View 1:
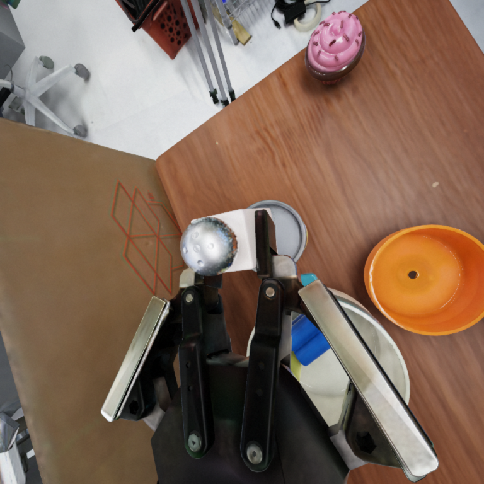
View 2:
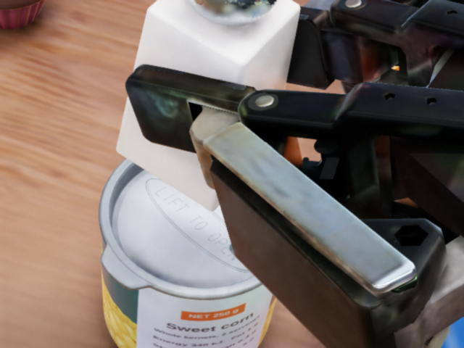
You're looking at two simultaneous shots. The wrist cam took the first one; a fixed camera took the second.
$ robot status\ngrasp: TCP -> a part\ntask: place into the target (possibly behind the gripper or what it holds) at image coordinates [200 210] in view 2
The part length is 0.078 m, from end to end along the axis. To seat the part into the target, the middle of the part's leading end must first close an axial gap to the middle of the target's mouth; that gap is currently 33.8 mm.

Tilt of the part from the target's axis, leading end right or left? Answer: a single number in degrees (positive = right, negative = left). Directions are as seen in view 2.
-4
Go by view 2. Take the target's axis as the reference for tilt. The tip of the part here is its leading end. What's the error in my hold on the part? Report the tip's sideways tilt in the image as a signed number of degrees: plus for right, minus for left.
-4°
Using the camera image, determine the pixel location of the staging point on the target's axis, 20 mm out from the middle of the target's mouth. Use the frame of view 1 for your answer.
[261, 237]
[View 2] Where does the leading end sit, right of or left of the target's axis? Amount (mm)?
left, 3.3 mm
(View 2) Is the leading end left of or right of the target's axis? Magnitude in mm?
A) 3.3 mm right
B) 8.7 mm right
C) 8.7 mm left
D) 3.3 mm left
D
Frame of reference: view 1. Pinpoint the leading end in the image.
[251, 236]
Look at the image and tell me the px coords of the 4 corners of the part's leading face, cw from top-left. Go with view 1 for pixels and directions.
[225, 217], [270, 207], [279, 256], [234, 262]
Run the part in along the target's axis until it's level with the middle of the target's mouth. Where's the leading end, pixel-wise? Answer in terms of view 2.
[189, 214]
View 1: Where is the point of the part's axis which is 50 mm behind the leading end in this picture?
[224, 242]
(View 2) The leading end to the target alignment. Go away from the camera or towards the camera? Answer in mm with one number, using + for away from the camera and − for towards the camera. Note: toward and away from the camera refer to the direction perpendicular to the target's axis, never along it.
2.2
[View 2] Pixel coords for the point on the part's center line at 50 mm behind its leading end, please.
[221, 24]
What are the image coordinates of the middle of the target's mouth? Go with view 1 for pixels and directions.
[267, 237]
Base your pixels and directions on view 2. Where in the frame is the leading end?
[196, 147]
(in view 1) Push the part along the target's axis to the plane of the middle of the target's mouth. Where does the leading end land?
[262, 235]
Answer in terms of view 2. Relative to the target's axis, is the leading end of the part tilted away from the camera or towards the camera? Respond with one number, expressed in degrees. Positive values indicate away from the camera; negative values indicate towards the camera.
1
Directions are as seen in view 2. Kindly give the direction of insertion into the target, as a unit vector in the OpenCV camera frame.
[-0.10, 0.63, 0.77]
